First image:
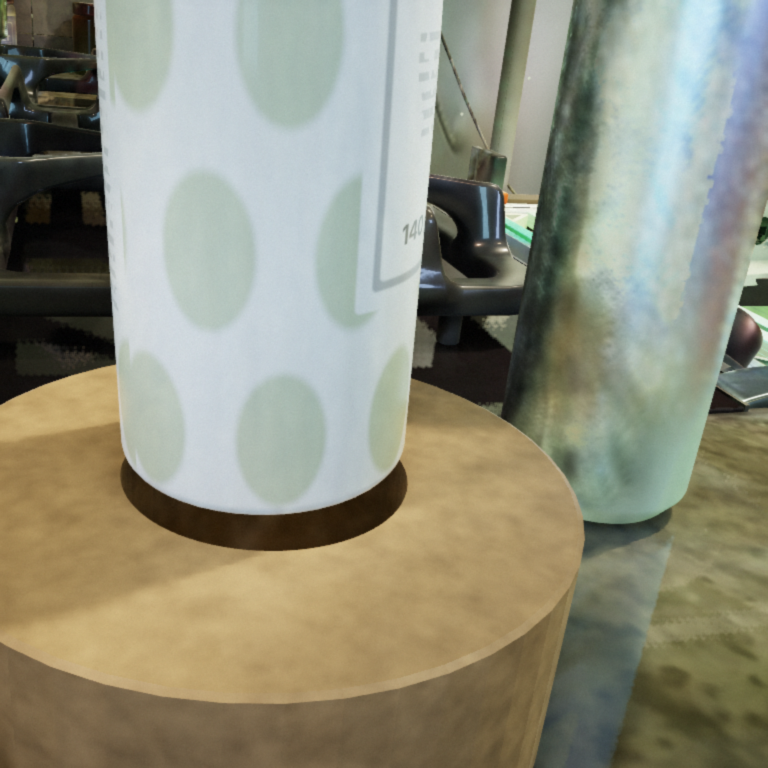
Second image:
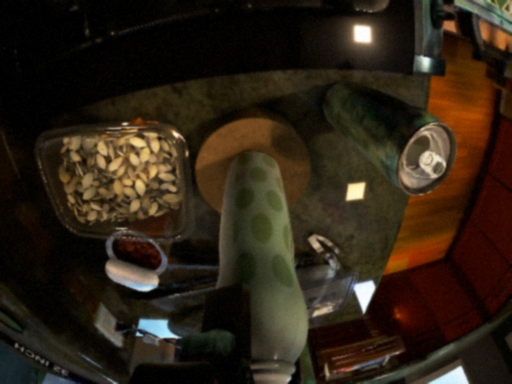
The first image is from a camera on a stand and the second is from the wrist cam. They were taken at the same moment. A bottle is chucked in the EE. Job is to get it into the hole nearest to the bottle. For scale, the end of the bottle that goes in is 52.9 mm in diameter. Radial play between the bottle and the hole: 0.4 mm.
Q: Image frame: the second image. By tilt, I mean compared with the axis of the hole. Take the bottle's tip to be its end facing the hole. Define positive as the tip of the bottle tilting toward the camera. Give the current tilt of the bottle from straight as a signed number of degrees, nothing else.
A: 2
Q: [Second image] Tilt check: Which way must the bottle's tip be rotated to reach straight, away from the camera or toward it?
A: The tip must be rotated 2° away from the camera.
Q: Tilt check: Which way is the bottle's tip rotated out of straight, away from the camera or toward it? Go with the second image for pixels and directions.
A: The tip is rotated 2° toward the camera.
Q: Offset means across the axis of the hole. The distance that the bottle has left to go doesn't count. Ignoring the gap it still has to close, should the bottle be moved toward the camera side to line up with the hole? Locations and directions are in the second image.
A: No
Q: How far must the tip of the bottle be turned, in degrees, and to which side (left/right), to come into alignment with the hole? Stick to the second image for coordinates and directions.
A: 3 degrees, left
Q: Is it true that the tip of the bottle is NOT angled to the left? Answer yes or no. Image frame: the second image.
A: yes
